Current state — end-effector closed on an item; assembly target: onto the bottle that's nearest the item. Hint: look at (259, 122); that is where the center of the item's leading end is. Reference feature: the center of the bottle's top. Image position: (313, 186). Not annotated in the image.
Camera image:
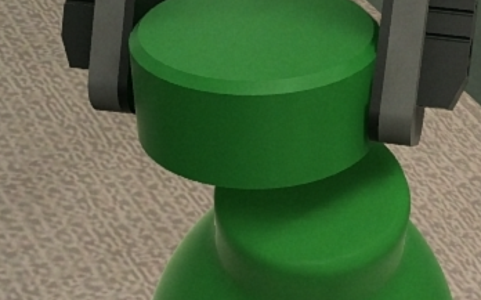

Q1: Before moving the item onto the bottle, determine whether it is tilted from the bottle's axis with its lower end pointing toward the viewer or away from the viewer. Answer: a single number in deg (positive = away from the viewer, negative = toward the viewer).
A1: -17.8

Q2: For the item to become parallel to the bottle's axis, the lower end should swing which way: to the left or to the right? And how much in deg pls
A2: left, 2.3 degrees

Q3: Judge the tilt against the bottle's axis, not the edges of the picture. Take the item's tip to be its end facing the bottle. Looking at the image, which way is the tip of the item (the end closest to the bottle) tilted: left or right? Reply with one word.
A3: right

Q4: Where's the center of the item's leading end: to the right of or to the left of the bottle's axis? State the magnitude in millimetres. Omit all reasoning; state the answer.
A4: left, 9 mm

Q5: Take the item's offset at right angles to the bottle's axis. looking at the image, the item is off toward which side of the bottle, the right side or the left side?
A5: the left side

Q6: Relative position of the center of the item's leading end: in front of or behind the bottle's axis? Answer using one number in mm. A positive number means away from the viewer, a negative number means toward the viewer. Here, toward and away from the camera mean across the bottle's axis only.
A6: 5

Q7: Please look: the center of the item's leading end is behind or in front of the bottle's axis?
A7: behind

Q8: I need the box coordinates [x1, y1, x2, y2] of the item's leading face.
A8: [138, 68, 379, 189]

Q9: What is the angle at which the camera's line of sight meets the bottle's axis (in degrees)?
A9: 38.9 degrees

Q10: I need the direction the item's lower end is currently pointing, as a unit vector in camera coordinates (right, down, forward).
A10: [-0.01, 0.84, 0.54]

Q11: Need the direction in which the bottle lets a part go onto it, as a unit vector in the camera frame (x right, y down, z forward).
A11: [-0.05, 0.64, 0.77]

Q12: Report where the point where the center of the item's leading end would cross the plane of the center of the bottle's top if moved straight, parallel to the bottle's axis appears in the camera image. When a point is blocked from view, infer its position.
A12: (258, 161)
